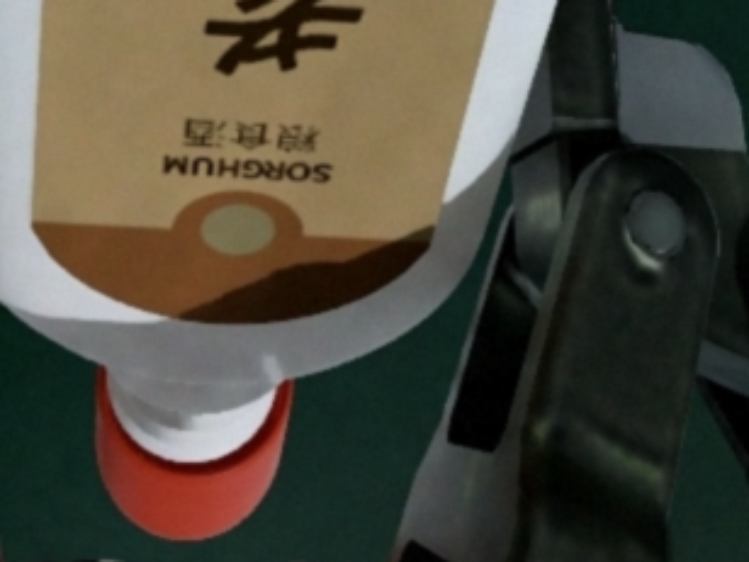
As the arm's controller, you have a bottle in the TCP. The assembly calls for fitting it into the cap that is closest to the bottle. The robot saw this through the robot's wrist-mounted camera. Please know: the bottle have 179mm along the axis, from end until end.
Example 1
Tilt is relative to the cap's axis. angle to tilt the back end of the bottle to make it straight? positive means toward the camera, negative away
-2°
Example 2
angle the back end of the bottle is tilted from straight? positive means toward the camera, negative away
+2°
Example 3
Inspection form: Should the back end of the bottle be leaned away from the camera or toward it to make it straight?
The back end should be leaned 2° away from the camera.
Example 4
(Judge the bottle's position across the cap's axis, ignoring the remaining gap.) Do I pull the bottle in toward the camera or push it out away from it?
Push it out away from the camera, 2.4 mm.
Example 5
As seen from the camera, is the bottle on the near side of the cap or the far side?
near
